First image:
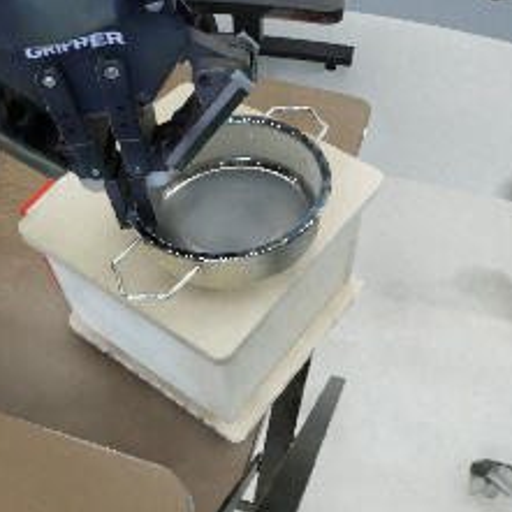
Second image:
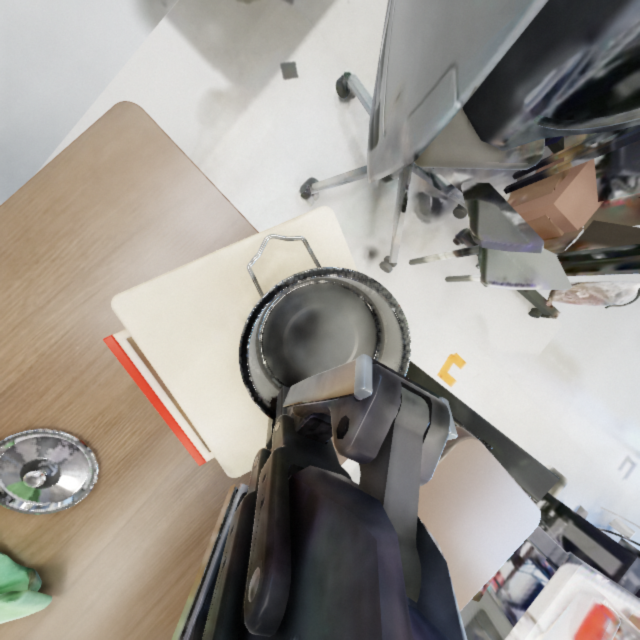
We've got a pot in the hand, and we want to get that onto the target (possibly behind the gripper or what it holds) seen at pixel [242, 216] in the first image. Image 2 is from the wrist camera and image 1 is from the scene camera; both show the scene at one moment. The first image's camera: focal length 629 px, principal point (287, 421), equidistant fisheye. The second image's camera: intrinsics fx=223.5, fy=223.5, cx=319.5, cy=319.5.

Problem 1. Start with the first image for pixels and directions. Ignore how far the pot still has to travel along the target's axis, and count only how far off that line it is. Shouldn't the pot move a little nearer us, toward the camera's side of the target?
No
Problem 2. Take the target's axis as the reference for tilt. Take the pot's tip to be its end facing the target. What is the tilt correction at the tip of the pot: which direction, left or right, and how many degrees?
Left, 3°
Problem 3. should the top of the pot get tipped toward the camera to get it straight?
yes
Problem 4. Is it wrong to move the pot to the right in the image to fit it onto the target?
No
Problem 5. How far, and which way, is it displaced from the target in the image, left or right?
5.2 mm left
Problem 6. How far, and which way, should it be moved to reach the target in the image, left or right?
5.2 mm right
